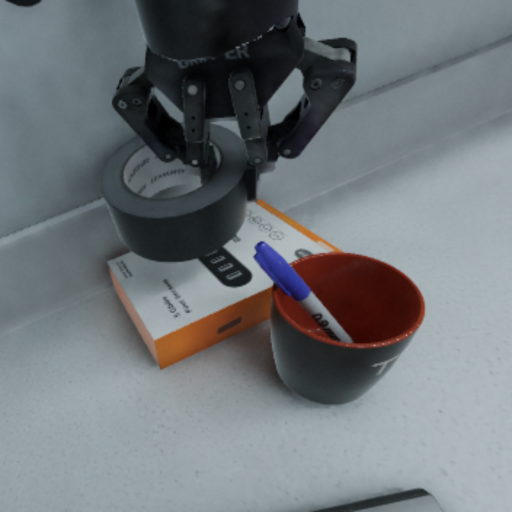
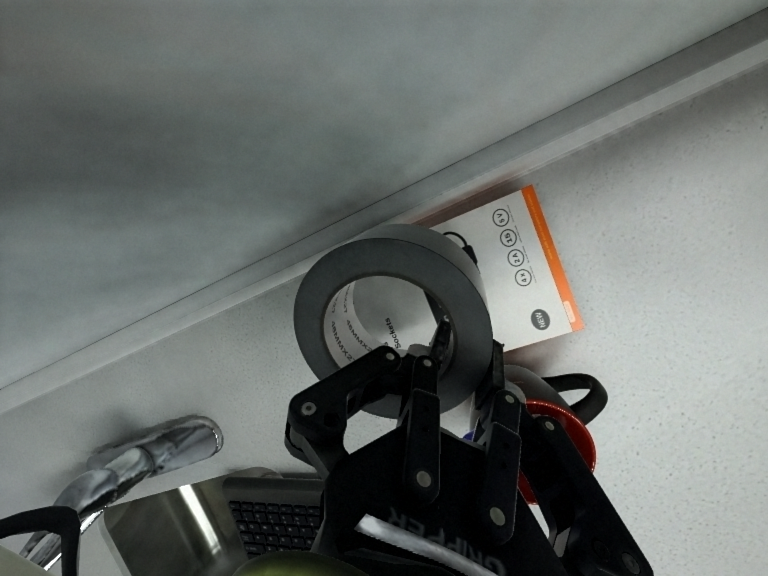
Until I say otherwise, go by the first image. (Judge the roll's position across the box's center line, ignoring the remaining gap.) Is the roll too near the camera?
No
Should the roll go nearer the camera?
Yes
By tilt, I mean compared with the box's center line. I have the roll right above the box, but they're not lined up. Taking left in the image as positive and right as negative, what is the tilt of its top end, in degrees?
2°
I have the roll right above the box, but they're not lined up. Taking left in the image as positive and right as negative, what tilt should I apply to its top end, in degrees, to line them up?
-2°
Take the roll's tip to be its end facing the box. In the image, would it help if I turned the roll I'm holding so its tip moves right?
No
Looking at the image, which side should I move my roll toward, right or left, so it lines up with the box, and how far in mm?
Right, 29.9 mm
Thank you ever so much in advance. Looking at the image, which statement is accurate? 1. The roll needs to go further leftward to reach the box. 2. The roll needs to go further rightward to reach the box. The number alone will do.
2
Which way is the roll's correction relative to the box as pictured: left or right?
Right
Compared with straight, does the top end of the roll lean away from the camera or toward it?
toward
